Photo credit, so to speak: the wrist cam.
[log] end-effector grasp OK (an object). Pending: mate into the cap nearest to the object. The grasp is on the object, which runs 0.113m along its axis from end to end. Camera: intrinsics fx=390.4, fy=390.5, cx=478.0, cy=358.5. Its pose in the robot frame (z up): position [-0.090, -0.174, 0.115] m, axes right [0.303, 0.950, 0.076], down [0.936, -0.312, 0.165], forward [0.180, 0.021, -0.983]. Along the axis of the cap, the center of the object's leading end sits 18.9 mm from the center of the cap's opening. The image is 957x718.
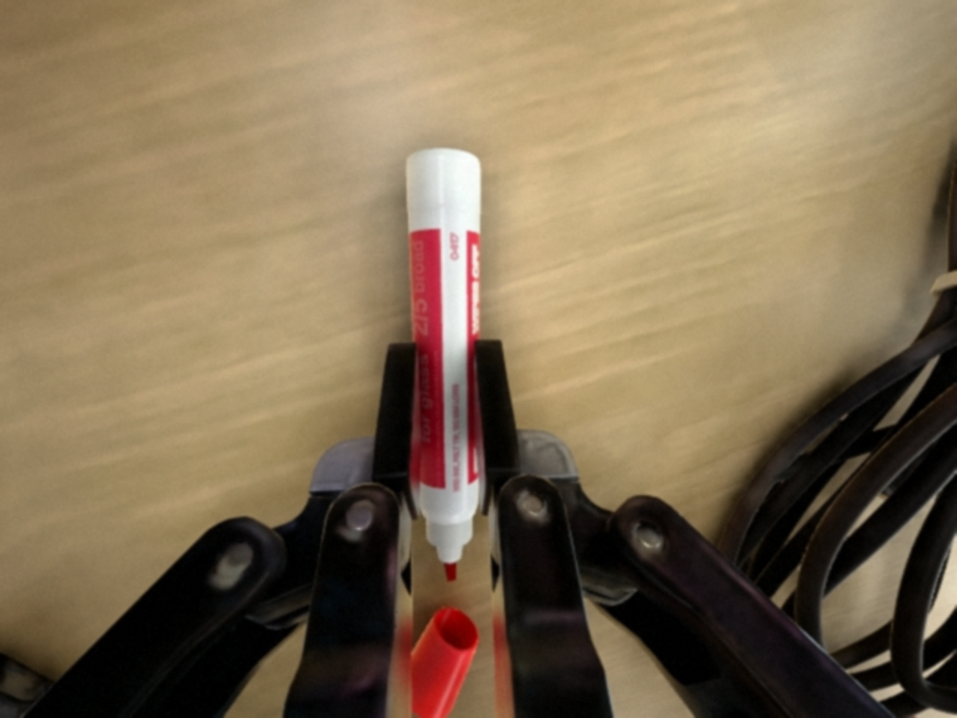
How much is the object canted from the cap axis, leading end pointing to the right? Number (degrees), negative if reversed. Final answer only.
23

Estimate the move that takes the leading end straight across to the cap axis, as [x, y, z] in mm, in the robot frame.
[6.5, 7.4, -4.8]

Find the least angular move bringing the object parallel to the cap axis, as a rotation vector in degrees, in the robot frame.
[1, 1, -24]

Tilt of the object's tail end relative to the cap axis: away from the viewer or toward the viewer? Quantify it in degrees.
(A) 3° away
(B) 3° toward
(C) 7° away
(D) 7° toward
D

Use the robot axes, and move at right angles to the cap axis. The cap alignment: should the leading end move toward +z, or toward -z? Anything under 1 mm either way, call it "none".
-z

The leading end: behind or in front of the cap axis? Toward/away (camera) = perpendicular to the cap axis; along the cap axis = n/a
in front

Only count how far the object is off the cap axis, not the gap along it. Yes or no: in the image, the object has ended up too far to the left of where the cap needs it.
Yes
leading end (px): (451, 578)
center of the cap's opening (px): (456, 628)
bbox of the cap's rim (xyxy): [435, 609, 476, 649]
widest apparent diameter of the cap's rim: 47 px
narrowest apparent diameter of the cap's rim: 33 px
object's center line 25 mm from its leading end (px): (449, 496)
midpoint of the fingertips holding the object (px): (446, 365)
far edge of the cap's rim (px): (462, 613)
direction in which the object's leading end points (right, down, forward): [0.01, 0.99, 0.14]
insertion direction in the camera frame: [-0.40, 0.91, 0.12]
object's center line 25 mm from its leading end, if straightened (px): (486, 503)
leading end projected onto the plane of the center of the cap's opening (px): (425, 632)
